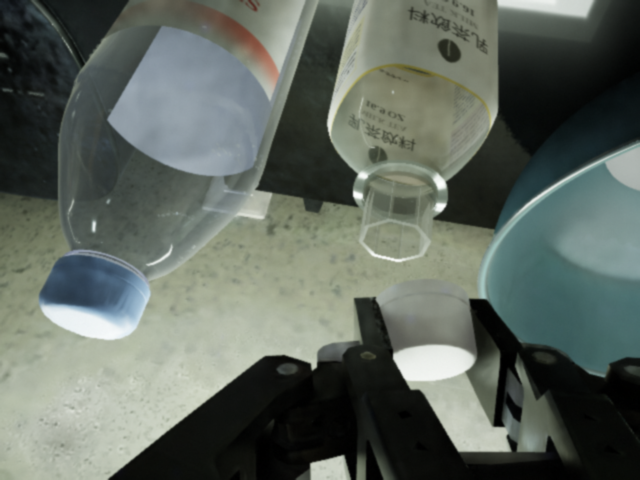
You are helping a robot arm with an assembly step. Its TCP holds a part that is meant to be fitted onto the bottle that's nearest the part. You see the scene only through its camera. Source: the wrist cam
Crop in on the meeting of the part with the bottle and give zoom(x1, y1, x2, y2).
zoom(340, 160, 590, 410)
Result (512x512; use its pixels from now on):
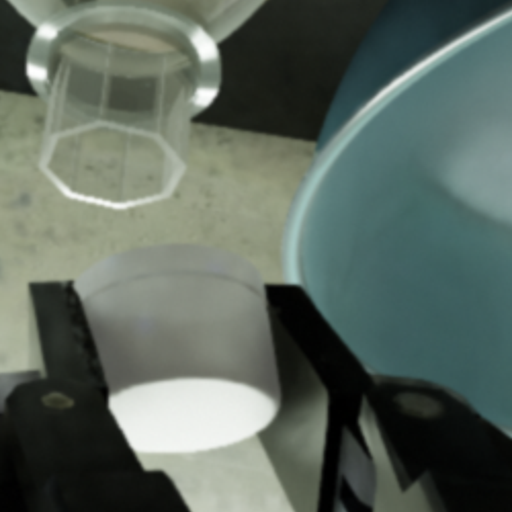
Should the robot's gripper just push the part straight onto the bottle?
Not yet. Tilt the part's rear end 10° left, pivoting on its leading end. Shift the part 10.2 mm left and 3.3 mm closer to the camera. Then guide it straight on.
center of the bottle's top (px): (110, 166)
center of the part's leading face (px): (164, 294)
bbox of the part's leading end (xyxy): [68, 242, 262, 339]
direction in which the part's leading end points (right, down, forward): [0.01, -0.80, 0.60]
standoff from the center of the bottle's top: 20.2 mm
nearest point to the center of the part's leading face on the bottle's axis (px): (97, 275)
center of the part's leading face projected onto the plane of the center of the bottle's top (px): (173, 184)
